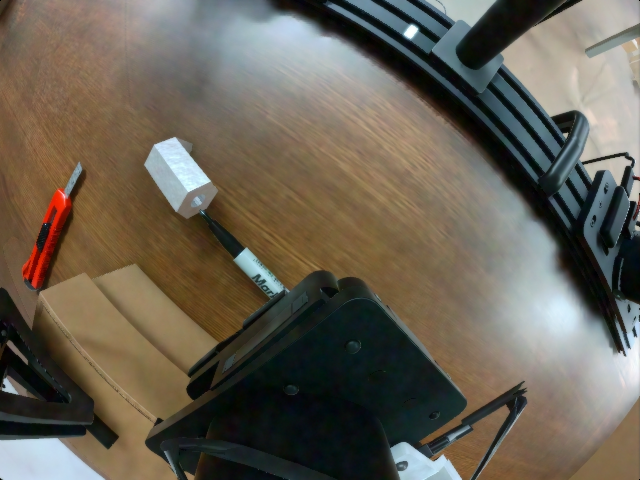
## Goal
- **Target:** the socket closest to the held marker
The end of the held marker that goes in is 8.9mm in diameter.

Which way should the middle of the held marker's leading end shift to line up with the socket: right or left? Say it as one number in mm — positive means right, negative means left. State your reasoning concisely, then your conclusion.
Leading end at [199, 209], socket at [198, 200]
Gap along the axis ≈ 6.5 mm
Pushed straight in, it lands at [193, 201]
Its miss has a component of 4.1 px left
Scale that way ≈ 1.68 px/mm
Offset = 4.1 / 1.68 = 2.4 mm
Answer: 2.4
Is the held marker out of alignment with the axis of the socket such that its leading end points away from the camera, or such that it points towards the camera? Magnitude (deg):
Towards, 17 degrees
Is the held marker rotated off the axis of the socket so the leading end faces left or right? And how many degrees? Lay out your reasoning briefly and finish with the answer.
Leading end at [199, 209]
50 mm back along its center line: [257, 272]
If it were straight, that would be at [253, 275]
The difference has a component of 5.0 px right
At about 1.78 px/mm, that's 5.0 / 1.78 = 2.8 mm
Its tail end leans asin(2.8 / 50) = 3° that way, so its leading end points left
Answer: Left, 3 degrees
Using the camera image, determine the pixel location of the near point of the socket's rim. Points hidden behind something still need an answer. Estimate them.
[195, 197]
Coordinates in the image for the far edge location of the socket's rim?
[200, 204]
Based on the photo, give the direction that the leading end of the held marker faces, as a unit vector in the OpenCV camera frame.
[-0.66, -0.73, -0.19]
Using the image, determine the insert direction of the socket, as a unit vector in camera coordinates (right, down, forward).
[-0.68, -0.72, 0.11]
